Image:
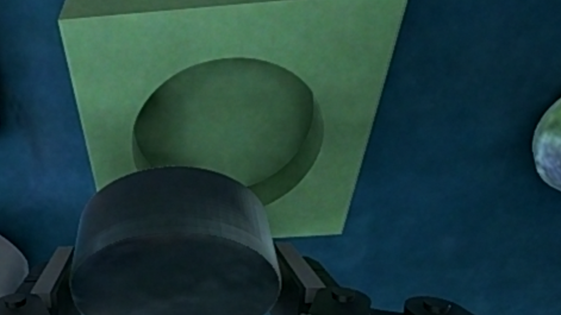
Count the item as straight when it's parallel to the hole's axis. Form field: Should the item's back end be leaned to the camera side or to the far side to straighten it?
The back end should be leaned 4° to the camera side.
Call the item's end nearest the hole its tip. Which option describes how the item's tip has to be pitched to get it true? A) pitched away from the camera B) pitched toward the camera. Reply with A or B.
A
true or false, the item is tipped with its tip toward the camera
true
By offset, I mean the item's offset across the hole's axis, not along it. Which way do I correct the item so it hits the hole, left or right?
right
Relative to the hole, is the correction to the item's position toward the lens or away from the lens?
Toward the lens
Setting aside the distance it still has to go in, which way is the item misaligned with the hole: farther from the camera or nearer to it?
Farther
